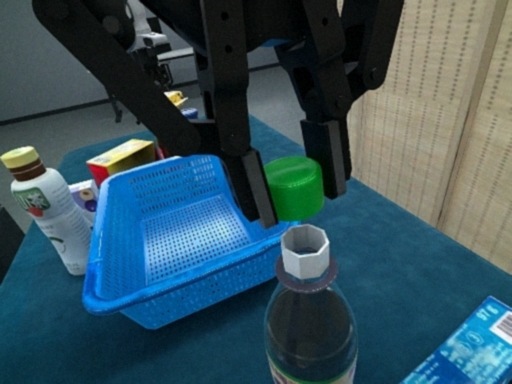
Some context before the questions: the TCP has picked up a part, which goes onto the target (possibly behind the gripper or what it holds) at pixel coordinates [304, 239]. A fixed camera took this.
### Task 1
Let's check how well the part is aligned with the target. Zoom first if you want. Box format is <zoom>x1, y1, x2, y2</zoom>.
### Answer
<zoom>250, 150, 390, 290</zoom>
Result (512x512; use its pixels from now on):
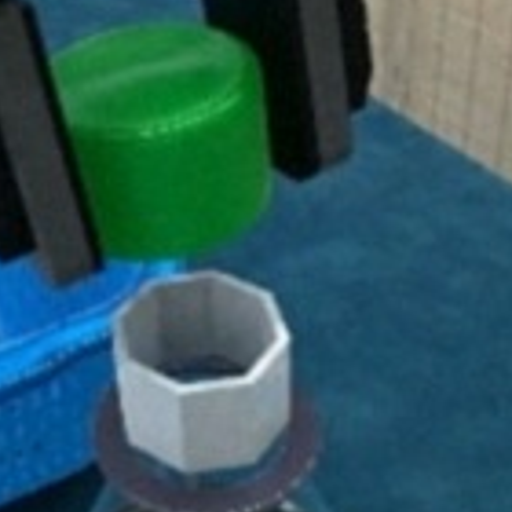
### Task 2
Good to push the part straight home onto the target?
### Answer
Not yet. Swing the part's tail end 4° to the right, pivoting on its bottom. Move the part 4.0 mm to the right and 9.1 mm nearer to the camera. Then slide it straight on.
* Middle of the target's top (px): (197, 327)
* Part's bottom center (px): (159, 190)
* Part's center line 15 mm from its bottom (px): (144, 99)
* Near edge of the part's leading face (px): (162, 261)
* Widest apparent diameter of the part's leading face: 221 px
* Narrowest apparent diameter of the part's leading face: 129 px
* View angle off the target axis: 47°
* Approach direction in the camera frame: [0.14, 0.83, 0.54]
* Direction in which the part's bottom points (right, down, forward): [0.20, 0.82, 0.53]
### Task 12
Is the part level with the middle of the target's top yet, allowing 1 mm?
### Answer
No
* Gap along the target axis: 17.5 mm
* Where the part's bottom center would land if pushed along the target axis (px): (166, 286)
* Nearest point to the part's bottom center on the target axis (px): (191, 229)
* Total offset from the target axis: 10.0 mm
